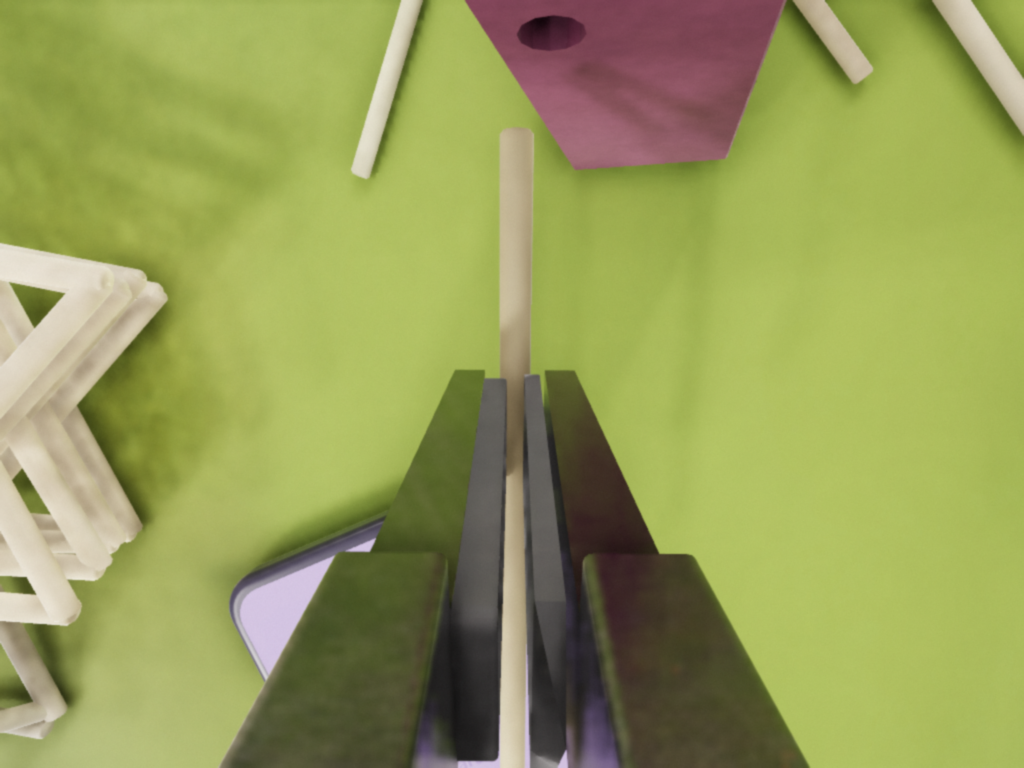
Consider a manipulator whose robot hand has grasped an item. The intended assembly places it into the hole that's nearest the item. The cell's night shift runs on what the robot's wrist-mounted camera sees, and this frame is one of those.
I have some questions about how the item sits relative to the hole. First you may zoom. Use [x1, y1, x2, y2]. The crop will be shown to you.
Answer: [350, 0, 790, 440]
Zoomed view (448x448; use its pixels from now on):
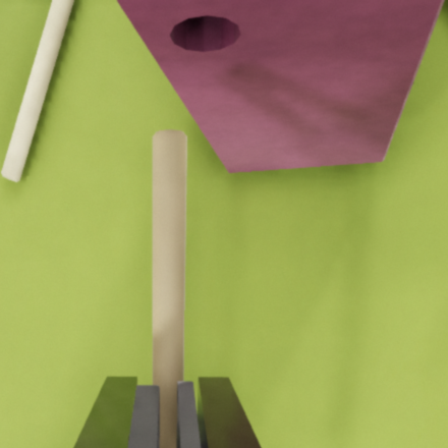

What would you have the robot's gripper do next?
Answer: Swing the item's back end 7.4 degrees toward the camera, pivoting on its leading end. Shift the item 4 mm right and 2 mm toward the camera. Then guide it straight in.
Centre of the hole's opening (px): (205, 34)
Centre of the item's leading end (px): (169, 132)
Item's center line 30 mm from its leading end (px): (168, 375)
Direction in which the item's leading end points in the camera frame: [0.01, -0.97, -0.25]
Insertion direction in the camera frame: [0.00, -0.99, -0.13]
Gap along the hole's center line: 10 mm
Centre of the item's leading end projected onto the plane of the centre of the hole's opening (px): (169, 43)
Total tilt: 7.4 degrees
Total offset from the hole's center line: 5 mm
